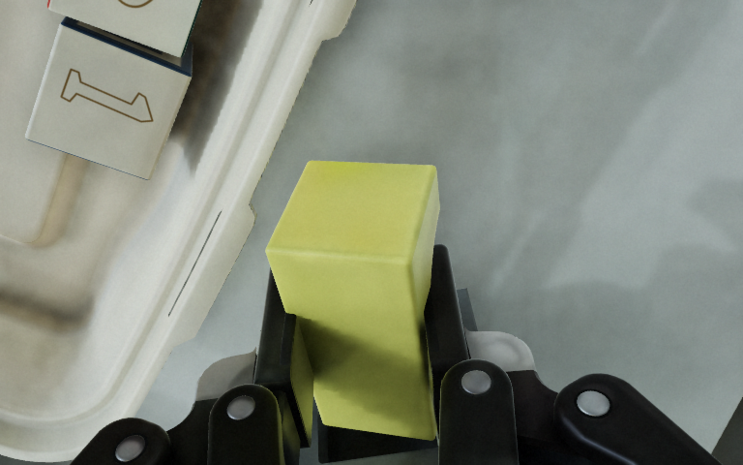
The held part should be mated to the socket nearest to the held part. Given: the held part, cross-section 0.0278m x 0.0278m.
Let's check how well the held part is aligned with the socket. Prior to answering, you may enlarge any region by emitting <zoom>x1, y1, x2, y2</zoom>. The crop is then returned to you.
<zoom>260, 85, 640, 465</zoom>
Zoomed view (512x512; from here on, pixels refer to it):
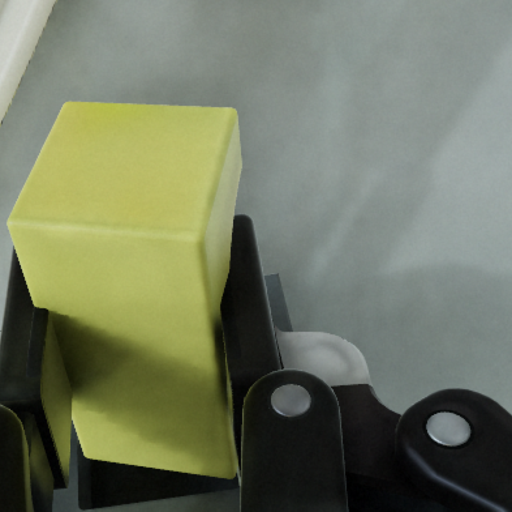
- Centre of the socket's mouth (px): [153, 429]
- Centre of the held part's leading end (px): [174, 404]
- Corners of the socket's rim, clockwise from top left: [75, 378], [219, 357], [242, 487], [78, 511]
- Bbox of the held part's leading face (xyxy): [83, 338, 260, 482]
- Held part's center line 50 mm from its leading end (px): [136, 212]
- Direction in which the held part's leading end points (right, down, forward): [0.13, 0.73, 0.67]
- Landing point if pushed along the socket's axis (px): [176, 416]
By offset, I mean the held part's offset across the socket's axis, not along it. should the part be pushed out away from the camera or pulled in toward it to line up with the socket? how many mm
pulled in toward the camera, 1.8 mm
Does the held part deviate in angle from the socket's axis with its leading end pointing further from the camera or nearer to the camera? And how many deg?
Further, 1°
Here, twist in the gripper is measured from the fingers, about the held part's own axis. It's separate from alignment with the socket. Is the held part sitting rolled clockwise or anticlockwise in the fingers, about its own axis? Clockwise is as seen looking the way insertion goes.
Clockwise
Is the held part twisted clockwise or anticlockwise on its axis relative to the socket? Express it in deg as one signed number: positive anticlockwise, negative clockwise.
-18
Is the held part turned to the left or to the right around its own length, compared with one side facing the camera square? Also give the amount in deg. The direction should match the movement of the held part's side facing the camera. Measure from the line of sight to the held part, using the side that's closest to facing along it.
Left, 22°
